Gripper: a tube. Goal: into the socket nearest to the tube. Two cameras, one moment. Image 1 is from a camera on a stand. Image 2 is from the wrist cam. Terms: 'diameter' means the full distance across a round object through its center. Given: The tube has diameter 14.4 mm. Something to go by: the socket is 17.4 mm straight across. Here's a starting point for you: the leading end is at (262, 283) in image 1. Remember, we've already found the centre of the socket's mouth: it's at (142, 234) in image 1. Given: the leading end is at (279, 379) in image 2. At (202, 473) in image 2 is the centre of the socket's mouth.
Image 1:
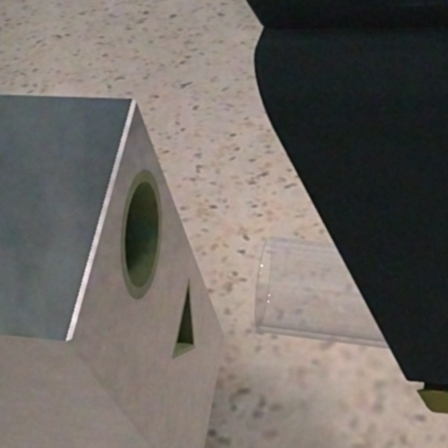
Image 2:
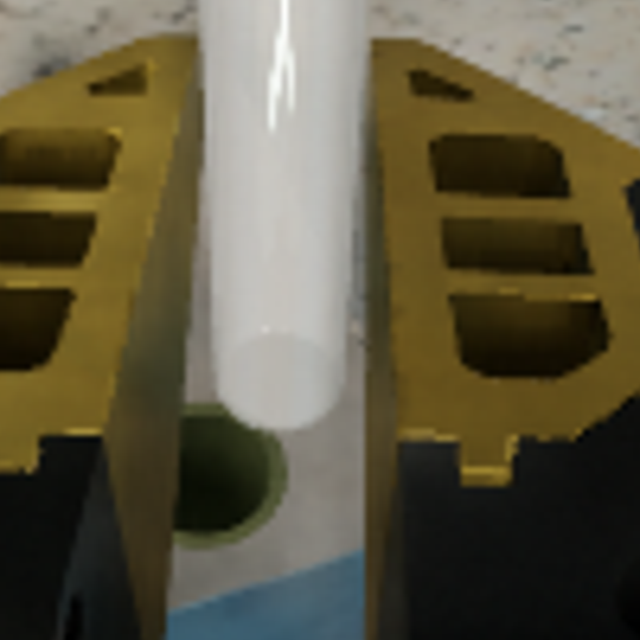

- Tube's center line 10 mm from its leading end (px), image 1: (329, 291)
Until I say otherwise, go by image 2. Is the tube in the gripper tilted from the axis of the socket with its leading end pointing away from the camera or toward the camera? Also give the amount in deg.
3° toward
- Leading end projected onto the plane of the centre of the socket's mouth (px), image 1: (125, 273)
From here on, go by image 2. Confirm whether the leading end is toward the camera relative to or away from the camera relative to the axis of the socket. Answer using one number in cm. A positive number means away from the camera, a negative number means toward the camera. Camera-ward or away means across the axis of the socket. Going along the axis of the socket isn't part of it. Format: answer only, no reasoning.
-0.04
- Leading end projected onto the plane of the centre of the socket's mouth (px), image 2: (278, 473)
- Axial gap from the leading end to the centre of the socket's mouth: 2.16 cm
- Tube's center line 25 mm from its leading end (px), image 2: (280, 234)
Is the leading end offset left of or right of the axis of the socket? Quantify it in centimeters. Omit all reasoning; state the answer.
0.94 cm right
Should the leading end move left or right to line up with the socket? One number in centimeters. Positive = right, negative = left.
-0.94
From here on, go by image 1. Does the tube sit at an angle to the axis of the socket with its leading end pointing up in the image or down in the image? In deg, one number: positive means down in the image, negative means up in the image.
-2
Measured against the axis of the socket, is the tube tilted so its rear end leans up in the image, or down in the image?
Down
